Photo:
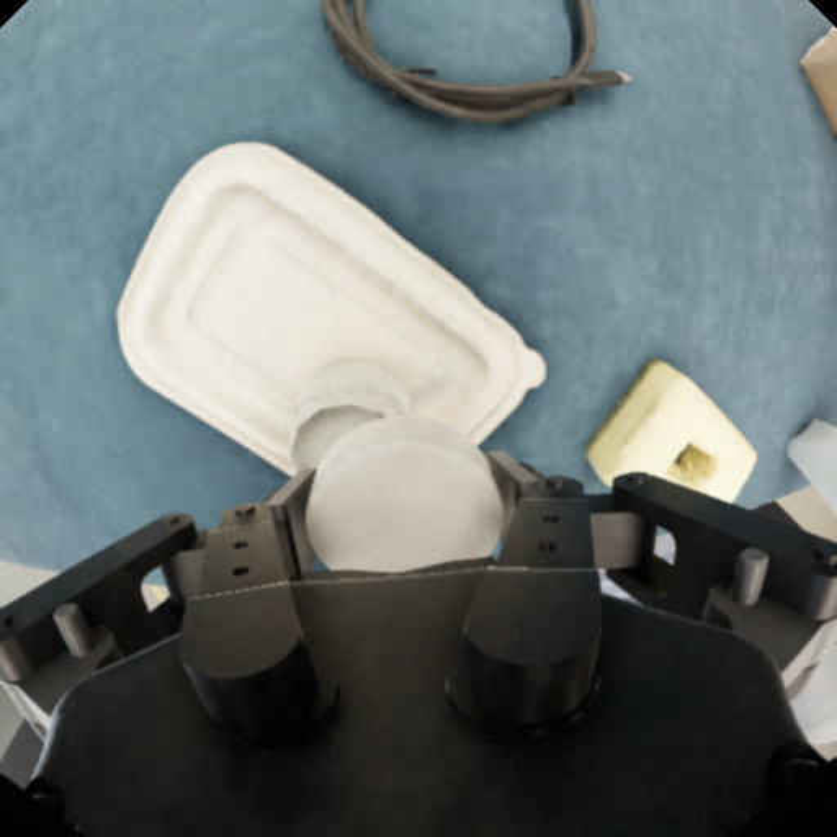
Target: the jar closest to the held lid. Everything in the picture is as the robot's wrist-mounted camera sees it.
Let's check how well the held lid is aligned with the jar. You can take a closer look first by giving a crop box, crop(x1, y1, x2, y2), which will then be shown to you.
crop(140, 270, 560, 690)
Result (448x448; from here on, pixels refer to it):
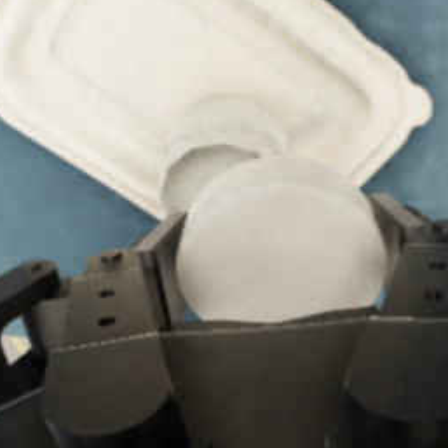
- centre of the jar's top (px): (221, 200)
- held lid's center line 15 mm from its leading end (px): (282, 277)
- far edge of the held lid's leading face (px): (275, 309)
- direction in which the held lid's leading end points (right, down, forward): [-0.06, -0.42, 0.90]
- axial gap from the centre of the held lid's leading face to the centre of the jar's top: 32.9 mm
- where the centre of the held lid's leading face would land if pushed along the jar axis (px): (275, 182)

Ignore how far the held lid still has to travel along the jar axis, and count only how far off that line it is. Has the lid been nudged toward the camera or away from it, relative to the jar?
Toward it

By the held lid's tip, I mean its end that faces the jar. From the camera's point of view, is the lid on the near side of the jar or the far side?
The near side.

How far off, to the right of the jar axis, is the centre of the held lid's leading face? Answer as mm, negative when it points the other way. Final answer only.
18.7

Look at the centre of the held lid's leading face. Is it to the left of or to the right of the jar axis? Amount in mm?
right, 18.7 mm
